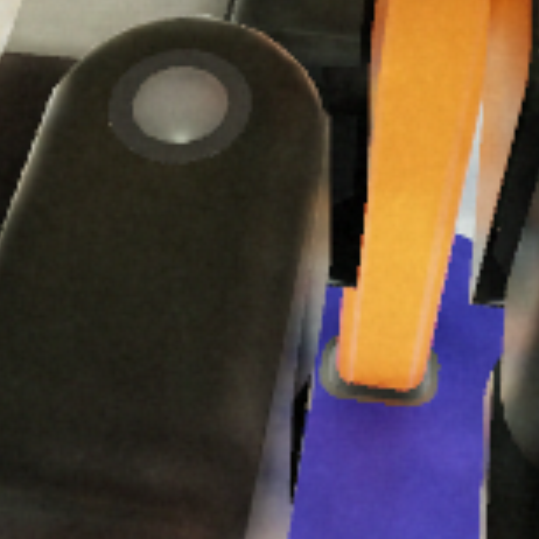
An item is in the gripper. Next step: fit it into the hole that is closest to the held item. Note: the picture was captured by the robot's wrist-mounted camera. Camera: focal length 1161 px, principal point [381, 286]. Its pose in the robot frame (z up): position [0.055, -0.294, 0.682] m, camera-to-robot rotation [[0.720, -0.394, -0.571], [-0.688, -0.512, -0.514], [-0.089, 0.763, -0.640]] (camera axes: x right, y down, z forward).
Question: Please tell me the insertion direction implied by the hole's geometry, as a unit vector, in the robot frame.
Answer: [-0.74, -0.67, 0.00]
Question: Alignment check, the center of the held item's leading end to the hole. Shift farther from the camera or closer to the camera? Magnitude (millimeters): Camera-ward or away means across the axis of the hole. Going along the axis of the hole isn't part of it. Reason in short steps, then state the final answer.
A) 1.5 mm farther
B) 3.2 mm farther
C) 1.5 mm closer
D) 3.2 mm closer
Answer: Leading end at [380, 370], hole at [379, 368]
Gap along the axis ≈ 1.8 mm
Pushed straight in, it lands at [379, 378]
Its miss has a component of 9.6 px closer to the camera
Scale that way ≈ 6.39 px/mm
Offset = 9.6 / 6.39 = 1.5 mm
So: A
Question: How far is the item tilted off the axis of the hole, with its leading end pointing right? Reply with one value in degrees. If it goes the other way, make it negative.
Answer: -1
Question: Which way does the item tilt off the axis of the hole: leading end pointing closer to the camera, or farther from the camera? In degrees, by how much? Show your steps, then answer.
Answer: If it were straight, the item would be seen about 36° from end-on
It's seen about 31° from end-on
Its tail end leans 36 - 31 = 5° closer to the camera, so its leading end points farther from the camera
So: farther, 5 degrees
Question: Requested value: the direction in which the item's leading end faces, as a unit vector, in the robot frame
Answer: [-0.75, -0.66, -0.08]
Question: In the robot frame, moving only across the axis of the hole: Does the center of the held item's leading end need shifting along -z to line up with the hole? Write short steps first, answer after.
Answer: Move right ≈ -0.1 mm, along [0.67, -0.74, 0.01]
Move farther from the camera ≈ 1.5 mm, along [0.01, -0.01, -1.00]
z: -0.1 × 0.01 + 1.5 × -1.0 = -1.5 mm
So: yes
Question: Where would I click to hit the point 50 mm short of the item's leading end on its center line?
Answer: [422, 89]
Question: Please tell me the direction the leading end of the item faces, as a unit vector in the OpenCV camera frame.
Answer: [-0.08, 0.57, 0.82]
